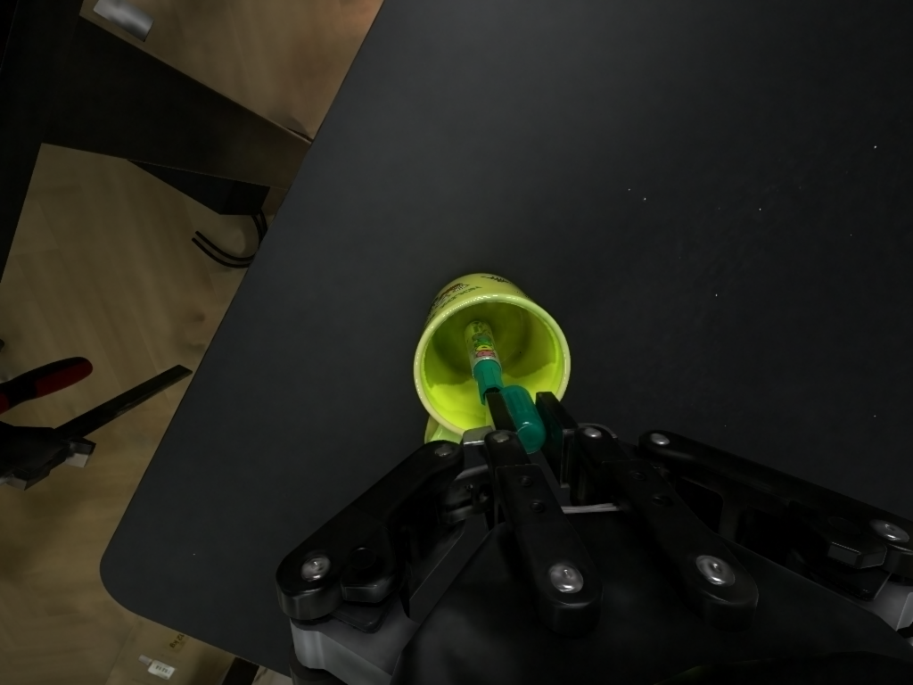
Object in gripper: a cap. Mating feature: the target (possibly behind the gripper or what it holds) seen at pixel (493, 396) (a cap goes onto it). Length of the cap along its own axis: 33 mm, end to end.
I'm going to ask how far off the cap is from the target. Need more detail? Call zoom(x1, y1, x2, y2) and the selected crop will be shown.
zoom(440, 340, 550, 450)
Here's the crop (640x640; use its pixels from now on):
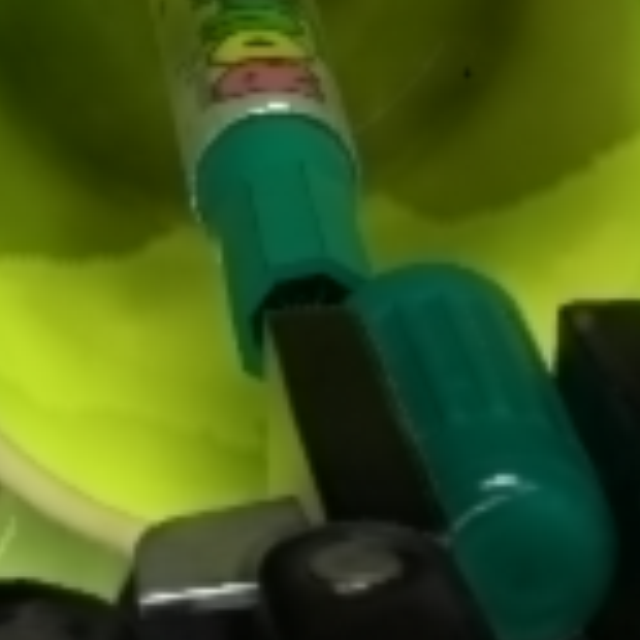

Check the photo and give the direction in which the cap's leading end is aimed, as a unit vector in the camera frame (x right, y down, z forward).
[-0.04, -0.27, 0.96]

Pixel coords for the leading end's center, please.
x=423, y=363

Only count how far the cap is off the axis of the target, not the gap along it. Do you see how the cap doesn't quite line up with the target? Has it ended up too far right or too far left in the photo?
It's ended up too far right.

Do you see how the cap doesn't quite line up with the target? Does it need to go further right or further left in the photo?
It needs to go further left.

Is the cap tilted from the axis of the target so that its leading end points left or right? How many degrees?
1.8° left

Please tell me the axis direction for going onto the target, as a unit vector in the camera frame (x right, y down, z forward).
[-0.01, -0.30, 0.95]

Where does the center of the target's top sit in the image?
x=309, y=328

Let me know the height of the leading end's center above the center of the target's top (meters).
0.0072

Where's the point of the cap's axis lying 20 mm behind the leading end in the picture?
x=474, y=482

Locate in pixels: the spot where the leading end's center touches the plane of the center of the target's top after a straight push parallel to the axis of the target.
x=410, y=323

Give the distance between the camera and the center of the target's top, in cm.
18.7 cm
